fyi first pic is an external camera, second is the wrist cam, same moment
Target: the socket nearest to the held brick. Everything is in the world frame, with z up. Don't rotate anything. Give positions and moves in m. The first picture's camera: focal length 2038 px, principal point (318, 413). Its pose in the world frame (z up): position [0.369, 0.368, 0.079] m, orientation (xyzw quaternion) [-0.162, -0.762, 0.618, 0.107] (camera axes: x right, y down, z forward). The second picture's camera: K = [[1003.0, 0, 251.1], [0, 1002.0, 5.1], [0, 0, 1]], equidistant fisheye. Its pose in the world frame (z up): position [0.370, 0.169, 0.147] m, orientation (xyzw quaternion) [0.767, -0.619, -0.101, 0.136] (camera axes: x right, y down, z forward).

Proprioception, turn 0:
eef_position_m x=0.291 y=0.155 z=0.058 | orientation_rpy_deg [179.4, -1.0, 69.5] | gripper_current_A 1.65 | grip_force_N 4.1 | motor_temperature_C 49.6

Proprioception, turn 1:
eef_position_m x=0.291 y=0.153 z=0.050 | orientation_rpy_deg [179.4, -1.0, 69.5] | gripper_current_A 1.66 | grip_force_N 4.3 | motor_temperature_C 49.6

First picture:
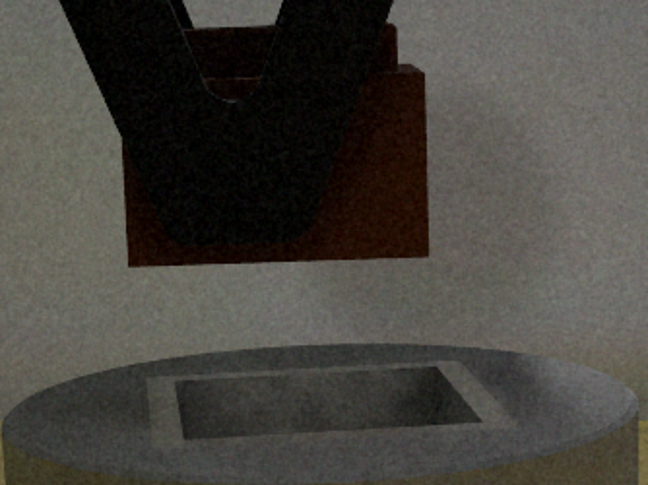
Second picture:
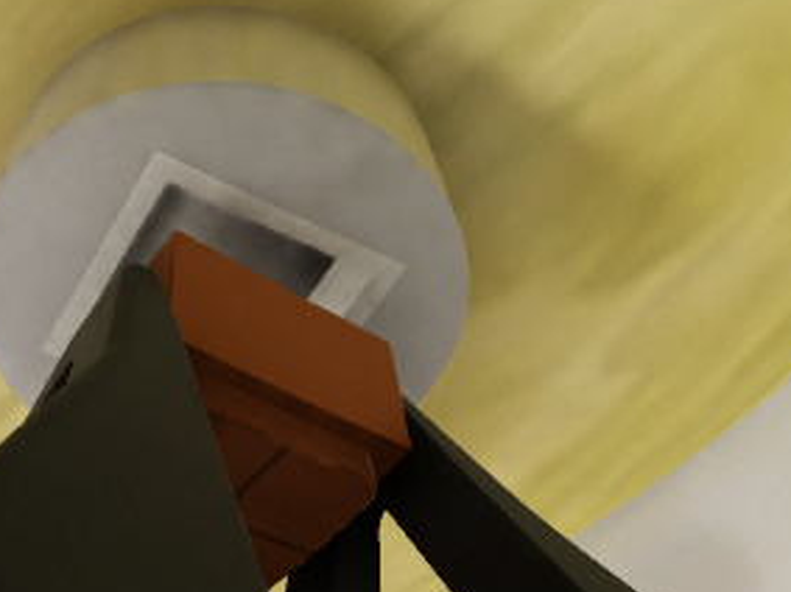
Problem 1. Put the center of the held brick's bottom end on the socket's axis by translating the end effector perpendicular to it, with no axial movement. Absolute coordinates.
x=0.287 y=0.152 z=0.050

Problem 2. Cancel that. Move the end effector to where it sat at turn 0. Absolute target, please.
x=0.291 y=0.155 z=0.058
